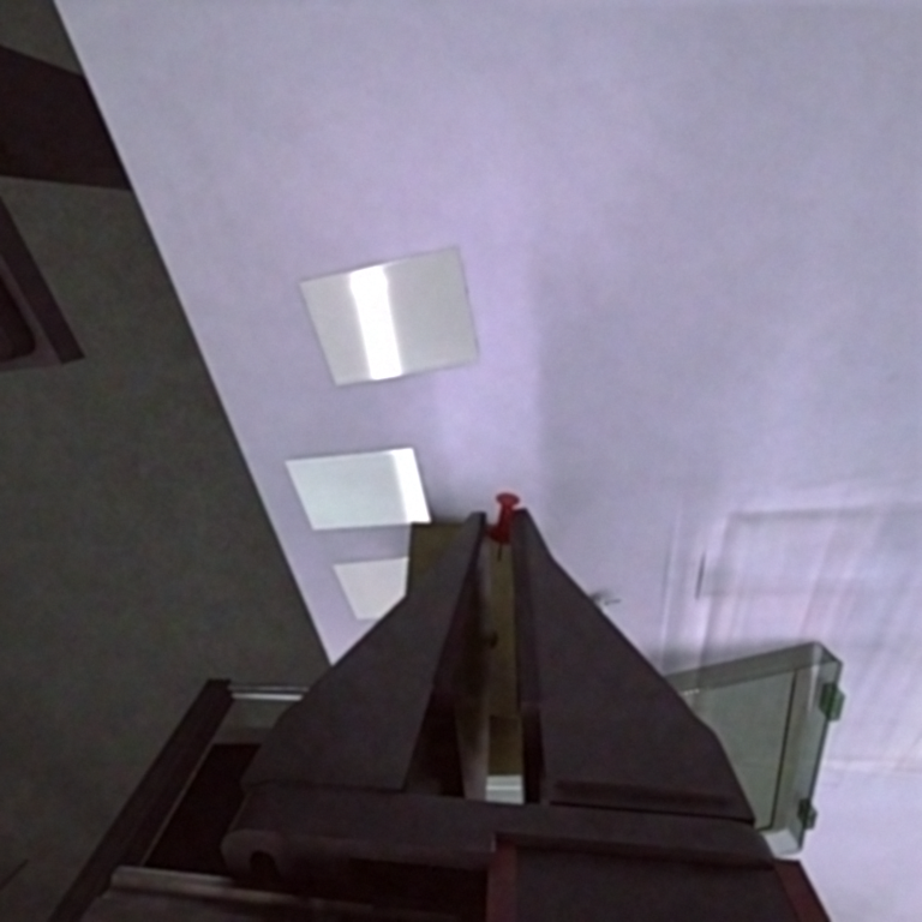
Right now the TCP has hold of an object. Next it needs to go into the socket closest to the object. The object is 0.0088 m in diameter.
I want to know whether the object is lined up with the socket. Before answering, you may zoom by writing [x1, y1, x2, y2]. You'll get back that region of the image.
[330, 500, 590, 760]
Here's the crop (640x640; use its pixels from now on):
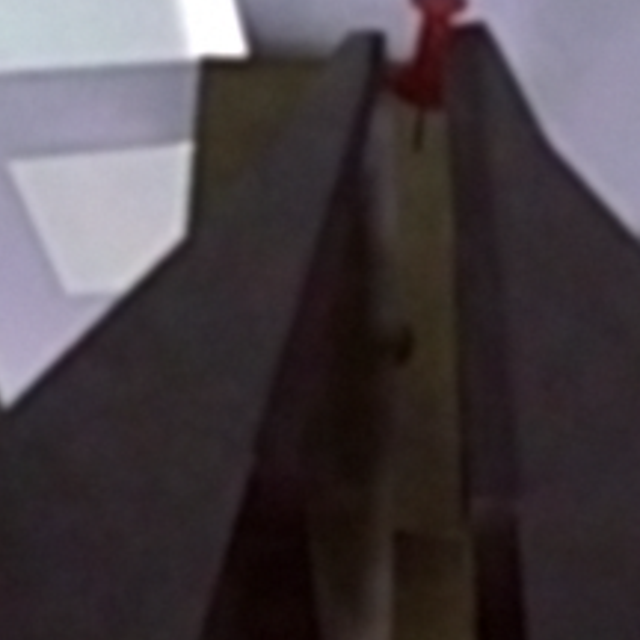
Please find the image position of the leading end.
(416, 156)
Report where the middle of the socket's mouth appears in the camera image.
(374, 338)
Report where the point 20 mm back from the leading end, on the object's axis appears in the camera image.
(436, 12)
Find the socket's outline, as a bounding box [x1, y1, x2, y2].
[333, 305, 415, 373]
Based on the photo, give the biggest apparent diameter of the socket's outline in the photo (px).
83 px
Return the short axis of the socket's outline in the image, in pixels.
67 px
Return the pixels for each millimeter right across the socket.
7.3
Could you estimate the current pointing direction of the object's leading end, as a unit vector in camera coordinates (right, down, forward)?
[-0.08, 0.91, 0.40]
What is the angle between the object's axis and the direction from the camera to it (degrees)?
54°
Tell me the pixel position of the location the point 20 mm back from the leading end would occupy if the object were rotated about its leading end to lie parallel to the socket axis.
(436, 20)
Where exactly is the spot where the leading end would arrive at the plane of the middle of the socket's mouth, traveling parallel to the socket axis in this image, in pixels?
(387, 350)
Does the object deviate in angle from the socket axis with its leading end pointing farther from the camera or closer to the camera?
Closer
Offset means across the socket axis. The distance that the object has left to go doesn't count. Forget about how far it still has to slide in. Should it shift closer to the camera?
No
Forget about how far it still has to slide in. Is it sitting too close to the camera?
Yes
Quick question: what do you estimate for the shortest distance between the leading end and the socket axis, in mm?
3 mm
